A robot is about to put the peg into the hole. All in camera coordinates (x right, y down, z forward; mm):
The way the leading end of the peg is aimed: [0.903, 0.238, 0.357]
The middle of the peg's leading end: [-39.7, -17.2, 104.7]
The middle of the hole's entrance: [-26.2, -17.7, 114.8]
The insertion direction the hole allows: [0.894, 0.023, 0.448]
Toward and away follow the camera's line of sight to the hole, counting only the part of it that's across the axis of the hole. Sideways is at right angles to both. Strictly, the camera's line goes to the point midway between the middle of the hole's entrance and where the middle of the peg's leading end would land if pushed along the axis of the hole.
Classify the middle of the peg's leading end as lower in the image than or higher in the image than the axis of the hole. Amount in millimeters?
0 mm
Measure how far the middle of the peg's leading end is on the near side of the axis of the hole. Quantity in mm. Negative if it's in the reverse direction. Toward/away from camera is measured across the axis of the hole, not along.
+3
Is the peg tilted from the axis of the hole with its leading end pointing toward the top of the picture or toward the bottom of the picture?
down
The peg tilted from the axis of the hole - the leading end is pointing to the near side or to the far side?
near side
